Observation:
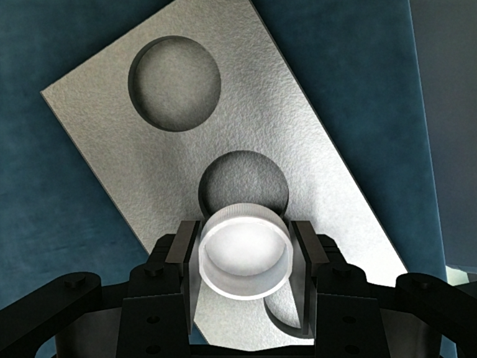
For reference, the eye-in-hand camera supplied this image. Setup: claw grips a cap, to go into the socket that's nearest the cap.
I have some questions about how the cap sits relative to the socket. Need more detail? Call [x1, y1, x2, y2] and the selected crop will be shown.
[90, 80, 360, 350]
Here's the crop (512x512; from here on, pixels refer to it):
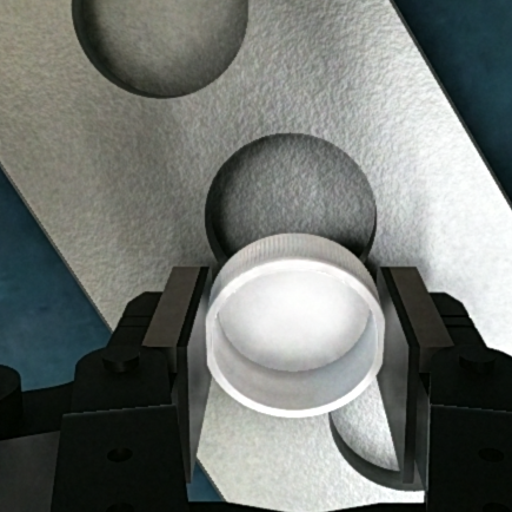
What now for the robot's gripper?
Swing the cap's rear end 6° left and 12° closer to the camera, pivoting on its leading end. Move the cap 3.6 mm left and 14.8 mm closer to the camera. Then guide it straight in.
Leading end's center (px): (293, 303)
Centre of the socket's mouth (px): (290, 218)
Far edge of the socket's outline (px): (275, 300)
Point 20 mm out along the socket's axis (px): (284, 245)
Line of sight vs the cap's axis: 31°
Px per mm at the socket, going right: 5.2
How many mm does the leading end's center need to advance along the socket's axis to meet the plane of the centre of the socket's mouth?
Unclear from nearly end-on: probably 0 to 9 mm. A look from the side would settle it.
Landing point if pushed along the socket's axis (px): (294, 295)
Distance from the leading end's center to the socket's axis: 15.2 mm
